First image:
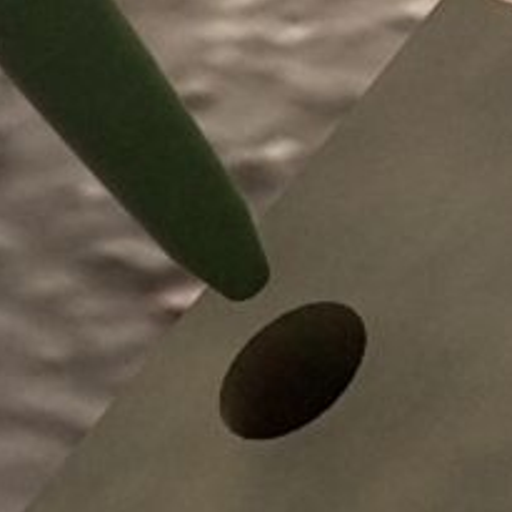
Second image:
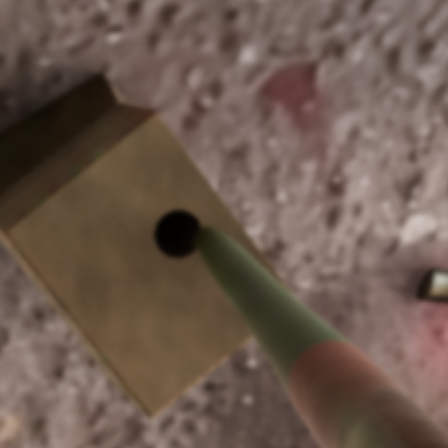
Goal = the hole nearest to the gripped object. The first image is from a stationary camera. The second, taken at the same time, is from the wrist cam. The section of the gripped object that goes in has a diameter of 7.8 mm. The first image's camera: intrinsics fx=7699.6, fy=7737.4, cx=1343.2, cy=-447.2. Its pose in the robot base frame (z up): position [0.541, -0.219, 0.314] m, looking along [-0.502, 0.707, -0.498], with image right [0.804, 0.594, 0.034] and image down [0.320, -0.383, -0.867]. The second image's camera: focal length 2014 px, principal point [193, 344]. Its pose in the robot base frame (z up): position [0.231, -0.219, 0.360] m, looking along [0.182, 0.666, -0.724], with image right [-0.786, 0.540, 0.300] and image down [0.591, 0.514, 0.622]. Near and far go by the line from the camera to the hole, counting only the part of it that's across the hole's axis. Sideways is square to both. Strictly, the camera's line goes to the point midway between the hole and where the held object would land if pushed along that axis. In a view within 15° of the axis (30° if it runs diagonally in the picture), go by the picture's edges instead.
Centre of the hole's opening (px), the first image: [292, 370]
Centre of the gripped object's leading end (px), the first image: [246, 280]
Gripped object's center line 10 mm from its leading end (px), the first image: [165, 172]
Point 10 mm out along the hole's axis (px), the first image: [197, 261]
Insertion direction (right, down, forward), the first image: [0.44, 0.66, 0.61]
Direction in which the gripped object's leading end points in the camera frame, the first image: [0.35, 0.65, 0.67]
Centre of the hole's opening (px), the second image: [178, 234]
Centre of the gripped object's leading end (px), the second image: [204, 234]
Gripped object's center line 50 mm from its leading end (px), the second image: [249, 288]
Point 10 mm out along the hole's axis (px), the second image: [189, 239]
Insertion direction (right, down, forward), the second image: [-0.23, -0.16, 0.96]
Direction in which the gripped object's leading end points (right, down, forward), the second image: [-0.15, -0.24, 0.96]
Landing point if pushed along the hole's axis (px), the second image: [199, 232]
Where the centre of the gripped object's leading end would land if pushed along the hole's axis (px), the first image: [281, 320]
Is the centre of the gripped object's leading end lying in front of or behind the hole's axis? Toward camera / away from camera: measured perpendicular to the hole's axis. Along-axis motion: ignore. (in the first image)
Behind
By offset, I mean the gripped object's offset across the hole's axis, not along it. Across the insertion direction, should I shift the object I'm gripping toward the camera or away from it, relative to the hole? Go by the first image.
I should shift it toward the camera.
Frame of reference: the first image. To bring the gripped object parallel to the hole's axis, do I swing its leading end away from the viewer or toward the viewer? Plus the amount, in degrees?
Toward, 6°
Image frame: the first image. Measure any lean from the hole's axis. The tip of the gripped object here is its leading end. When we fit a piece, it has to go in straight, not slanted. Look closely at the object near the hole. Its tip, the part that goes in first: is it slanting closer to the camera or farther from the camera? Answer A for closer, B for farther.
B
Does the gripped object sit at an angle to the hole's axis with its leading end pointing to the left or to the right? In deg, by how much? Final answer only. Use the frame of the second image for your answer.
Right, 4°
